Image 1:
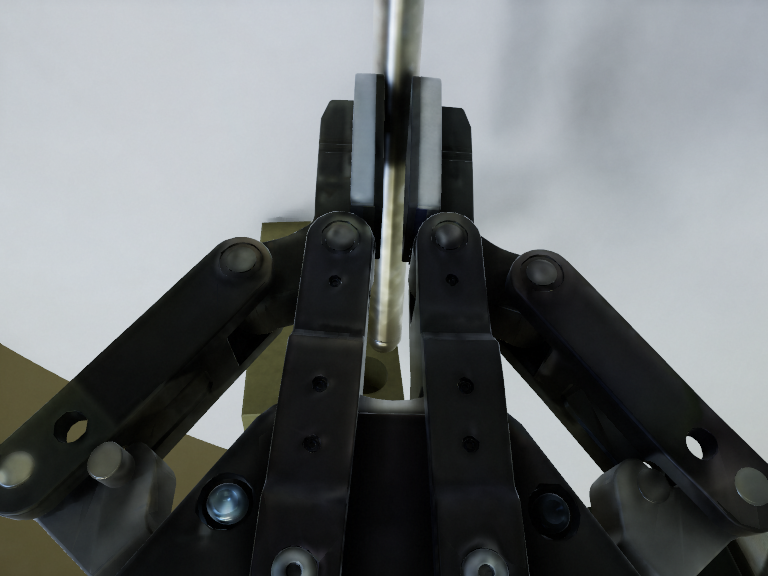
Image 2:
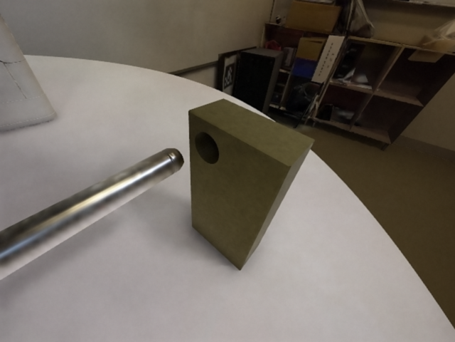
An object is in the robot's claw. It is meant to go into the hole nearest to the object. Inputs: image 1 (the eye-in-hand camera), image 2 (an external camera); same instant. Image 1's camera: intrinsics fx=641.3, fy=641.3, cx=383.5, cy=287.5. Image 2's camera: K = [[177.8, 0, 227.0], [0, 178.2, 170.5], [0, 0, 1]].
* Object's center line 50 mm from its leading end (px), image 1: [391, 212]
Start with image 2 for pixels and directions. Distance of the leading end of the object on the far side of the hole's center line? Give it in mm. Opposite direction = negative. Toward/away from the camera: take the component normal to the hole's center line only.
6
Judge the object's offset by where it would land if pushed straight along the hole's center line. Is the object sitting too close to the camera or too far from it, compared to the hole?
Too far
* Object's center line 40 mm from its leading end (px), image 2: [75, 208]
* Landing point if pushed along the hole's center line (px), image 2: [197, 146]
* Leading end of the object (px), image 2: [180, 155]
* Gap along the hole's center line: 10 mm
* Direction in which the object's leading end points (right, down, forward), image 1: [-0.04, 0.75, 0.67]
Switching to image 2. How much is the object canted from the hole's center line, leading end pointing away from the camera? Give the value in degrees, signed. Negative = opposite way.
-0.7
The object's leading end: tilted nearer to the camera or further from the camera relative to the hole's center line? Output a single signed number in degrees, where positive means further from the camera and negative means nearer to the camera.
-0.7
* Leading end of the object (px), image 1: [383, 345]
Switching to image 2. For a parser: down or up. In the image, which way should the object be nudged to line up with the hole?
down
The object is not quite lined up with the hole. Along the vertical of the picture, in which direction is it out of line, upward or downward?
Upward
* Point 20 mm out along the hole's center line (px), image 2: [170, 168]
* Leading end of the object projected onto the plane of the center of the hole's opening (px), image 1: [382, 367]
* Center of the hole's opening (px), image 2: [206, 148]
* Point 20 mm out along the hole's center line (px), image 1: [363, 330]
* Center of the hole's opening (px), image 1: [363, 374]
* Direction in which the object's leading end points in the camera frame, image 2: [0.65, -0.45, 0.61]
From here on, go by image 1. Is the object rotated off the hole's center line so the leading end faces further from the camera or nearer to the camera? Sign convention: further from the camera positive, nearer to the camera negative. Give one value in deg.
0.2
